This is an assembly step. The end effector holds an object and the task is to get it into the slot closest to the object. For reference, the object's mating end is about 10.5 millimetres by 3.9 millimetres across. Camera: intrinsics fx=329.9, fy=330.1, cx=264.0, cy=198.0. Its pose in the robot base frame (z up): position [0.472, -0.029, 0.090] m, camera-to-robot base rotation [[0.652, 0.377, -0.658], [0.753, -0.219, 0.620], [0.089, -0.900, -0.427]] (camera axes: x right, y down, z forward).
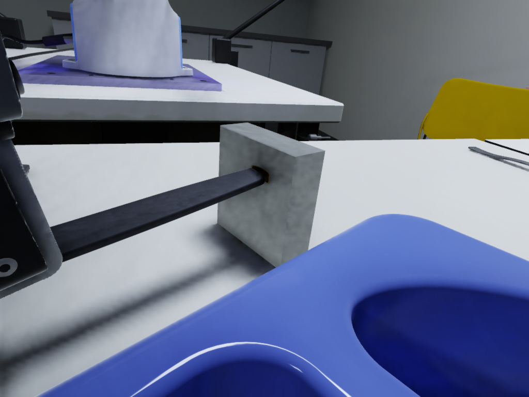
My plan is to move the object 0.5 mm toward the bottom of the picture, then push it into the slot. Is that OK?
Not yet. That move goes the wrong way. Swing the object's tail end 4 degrees toward the top of the picture, pivoting on its leading end. Roll it 13 degrees anticlockwise, as seen from its tail end. Shift the object 0.5 mm toward the top of the picture. Then push it straight in.

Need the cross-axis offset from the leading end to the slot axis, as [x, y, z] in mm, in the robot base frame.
[-0.4, 0.0, 0.4]

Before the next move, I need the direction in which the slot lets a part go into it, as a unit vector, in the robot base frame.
[0.00, 1.00, 0.00]

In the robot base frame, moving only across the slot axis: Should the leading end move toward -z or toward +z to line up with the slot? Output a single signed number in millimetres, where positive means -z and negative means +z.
-0.4

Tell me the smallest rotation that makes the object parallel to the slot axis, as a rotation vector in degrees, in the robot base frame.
[-3, 0, -3]
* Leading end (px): [259, 174]
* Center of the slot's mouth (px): [260, 173]
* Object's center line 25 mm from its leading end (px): [212, 190]
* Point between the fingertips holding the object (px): [9, 264]
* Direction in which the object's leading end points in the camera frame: [0.72, -0.29, 0.63]
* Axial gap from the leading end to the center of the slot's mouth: 0.9 mm
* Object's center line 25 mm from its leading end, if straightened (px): [210, 186]
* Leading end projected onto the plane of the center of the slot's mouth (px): [260, 174]
